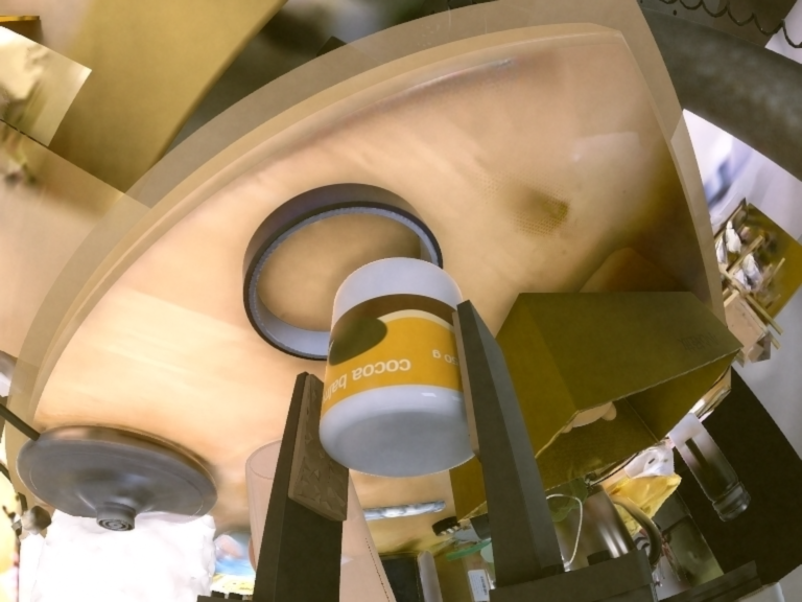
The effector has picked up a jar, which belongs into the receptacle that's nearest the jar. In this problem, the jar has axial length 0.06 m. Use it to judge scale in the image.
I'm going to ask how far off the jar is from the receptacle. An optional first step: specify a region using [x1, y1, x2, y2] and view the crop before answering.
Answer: [240, 162, 680, 602]
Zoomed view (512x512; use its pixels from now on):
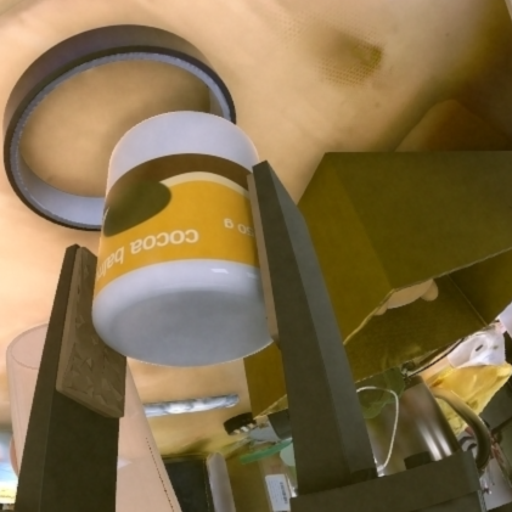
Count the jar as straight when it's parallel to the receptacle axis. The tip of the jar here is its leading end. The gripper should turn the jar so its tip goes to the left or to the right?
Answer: So the tip goes to the left.
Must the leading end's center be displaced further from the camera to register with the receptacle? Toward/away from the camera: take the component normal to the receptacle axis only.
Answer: no
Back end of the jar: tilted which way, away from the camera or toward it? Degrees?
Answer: Toward the camera, 4°
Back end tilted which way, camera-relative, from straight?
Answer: Toward the camera.
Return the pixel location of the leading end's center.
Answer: (184, 169)
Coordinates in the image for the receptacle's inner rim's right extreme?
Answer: (223, 114)
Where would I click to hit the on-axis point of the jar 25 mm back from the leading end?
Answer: (187, 227)
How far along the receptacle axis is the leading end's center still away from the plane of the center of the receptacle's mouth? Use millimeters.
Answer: 7.7 mm
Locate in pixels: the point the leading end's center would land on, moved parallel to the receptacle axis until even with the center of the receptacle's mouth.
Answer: (177, 154)
